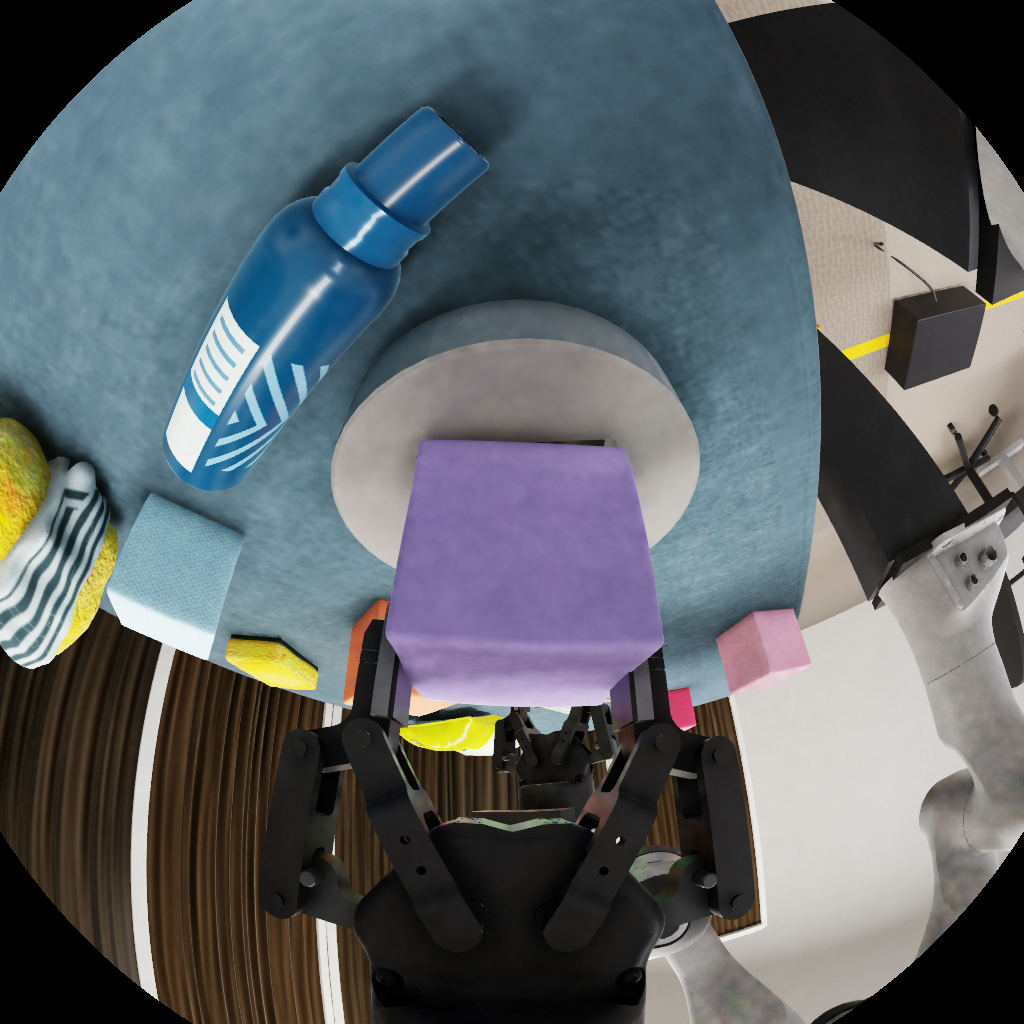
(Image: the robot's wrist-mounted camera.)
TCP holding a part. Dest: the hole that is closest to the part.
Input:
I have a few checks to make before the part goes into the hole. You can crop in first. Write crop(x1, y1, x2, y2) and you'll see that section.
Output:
crop(280, 270, 770, 760)
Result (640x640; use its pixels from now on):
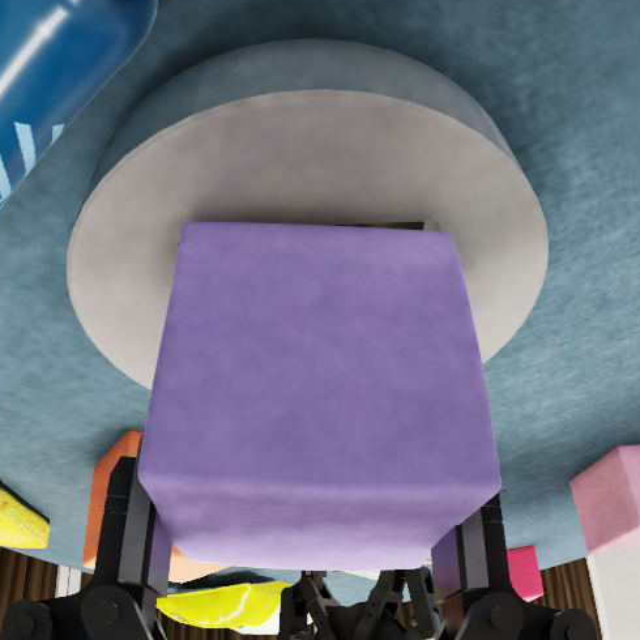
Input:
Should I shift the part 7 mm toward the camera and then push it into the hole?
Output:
Not yet. That move goes the wrong way. Swing the part's back end 4° right, pivoting on its leading end. Roll it 4° counterclockwise, as seen from its back end. Shift the part 7 mm away from the camera. Then push it straight in.
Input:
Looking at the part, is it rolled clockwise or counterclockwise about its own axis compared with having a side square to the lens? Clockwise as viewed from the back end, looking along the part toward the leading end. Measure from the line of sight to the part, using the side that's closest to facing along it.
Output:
Clockwise
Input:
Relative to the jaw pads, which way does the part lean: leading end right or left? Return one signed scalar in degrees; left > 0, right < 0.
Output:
0
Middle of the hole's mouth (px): (311, 312)
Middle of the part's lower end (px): (311, 307)
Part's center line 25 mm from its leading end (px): (311, 379)
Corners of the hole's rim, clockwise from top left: (174, 236), (441, 220), (410, 366), (217, 379)
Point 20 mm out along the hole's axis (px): (316, 365)
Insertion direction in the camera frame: [-0.05, -0.78, 0.62]
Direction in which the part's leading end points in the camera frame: [0.01, -0.79, 0.61]
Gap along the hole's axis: 4 mm
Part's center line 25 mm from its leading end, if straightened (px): (317, 378)
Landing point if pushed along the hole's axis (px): (311, 297)
